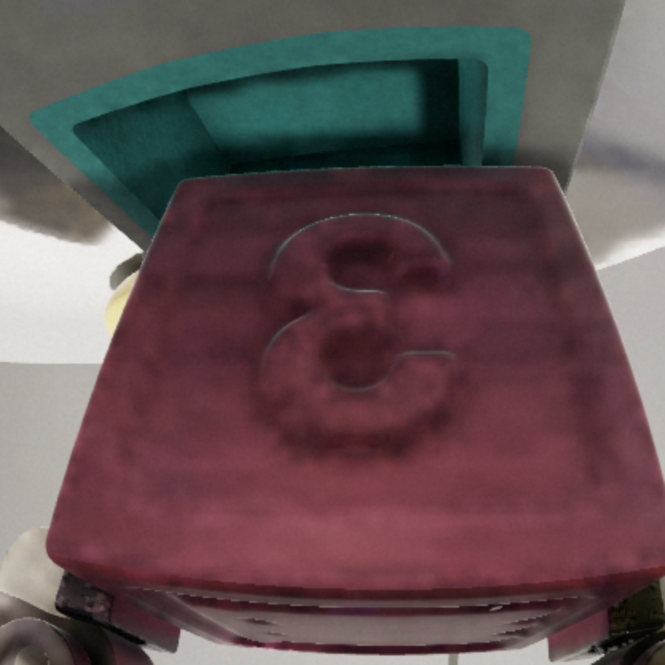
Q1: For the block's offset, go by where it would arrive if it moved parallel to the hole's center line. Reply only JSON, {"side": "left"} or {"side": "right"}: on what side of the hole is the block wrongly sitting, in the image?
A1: {"side": "right"}
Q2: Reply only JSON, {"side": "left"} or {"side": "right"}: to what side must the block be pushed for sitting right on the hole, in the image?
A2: {"side": "left"}
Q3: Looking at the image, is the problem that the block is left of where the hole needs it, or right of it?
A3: It's right of it.
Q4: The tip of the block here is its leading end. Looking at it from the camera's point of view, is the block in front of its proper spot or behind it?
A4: behind
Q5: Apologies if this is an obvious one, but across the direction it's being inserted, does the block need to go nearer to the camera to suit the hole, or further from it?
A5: nearer
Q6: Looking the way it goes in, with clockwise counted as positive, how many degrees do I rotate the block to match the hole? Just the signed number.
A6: -6
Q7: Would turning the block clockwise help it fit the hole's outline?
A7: No.
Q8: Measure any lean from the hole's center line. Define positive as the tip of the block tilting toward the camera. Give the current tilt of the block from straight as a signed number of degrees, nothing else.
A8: -23
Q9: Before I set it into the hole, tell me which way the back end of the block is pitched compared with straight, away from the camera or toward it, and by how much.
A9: Toward the camera by 23°
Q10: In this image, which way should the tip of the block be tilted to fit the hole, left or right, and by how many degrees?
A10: Left, 2 degrees
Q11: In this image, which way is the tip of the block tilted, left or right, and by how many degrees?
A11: Right, 2 degrees
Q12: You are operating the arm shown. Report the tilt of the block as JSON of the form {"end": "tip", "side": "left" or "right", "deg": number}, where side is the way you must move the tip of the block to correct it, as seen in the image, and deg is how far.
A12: {"end": "tip", "side": "left", "deg": 2}
